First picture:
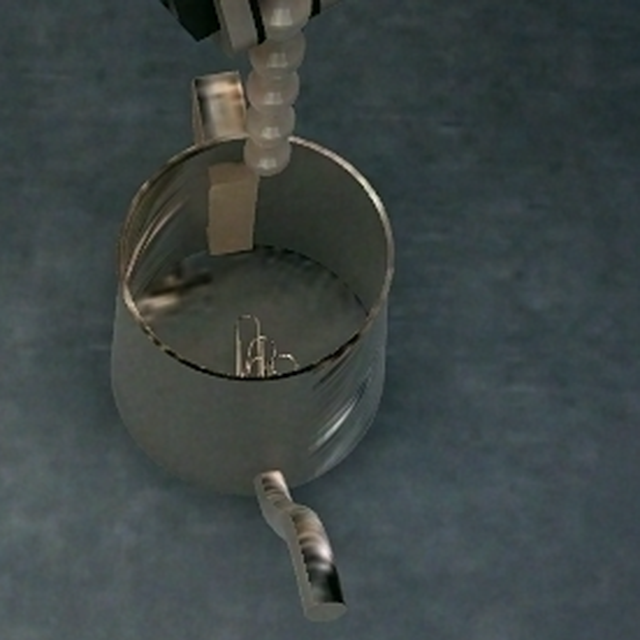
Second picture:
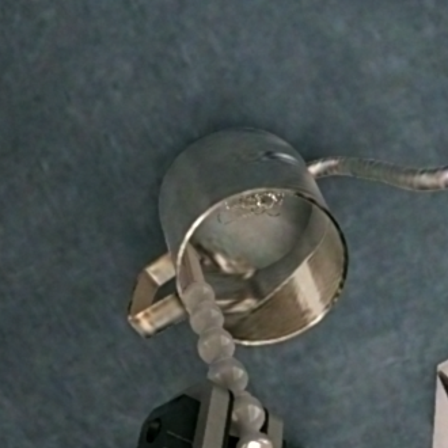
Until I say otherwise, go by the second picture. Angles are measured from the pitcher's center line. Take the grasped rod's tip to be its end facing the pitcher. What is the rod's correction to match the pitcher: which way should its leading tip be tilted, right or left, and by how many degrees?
Right, 6 degrees

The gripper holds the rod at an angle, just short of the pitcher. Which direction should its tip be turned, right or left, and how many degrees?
Right, 6 degrees

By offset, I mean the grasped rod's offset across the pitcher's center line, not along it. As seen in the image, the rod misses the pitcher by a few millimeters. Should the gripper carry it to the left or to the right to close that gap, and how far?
To the right, 24.9 mm

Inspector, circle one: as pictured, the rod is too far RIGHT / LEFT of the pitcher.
Left

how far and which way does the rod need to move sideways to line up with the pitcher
24.9 mm right

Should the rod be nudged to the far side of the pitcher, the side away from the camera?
No
